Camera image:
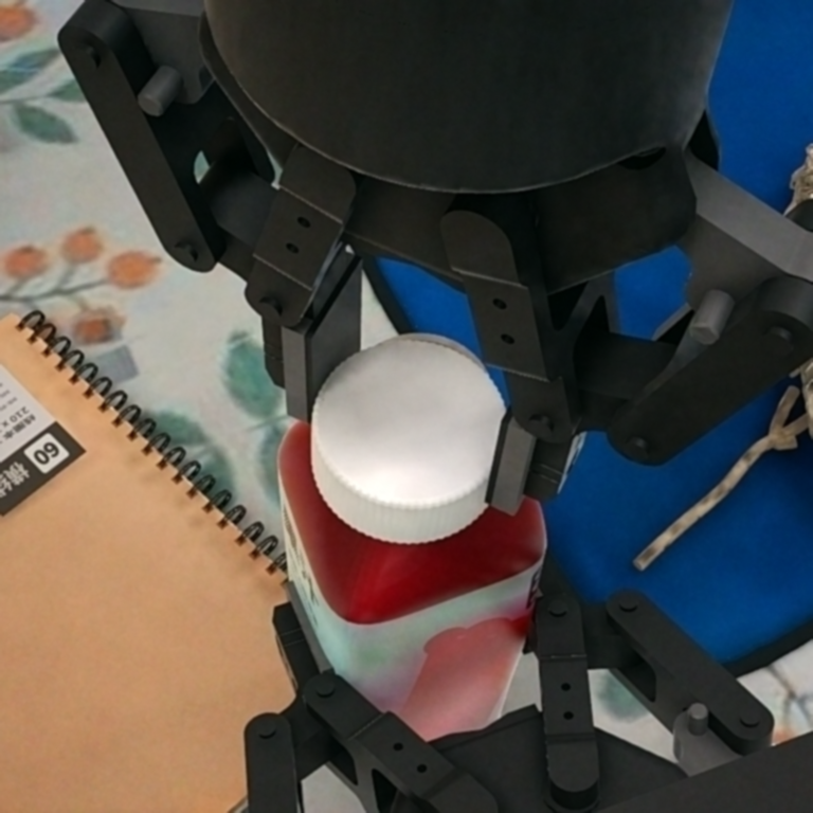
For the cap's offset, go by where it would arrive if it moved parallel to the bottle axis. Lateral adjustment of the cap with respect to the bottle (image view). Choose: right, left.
Right
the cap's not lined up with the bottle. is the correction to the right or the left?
to the right
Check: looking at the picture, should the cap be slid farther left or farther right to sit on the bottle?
Farther right
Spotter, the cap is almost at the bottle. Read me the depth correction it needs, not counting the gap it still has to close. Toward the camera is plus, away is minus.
-20.1 mm
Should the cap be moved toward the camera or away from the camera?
away from the camera
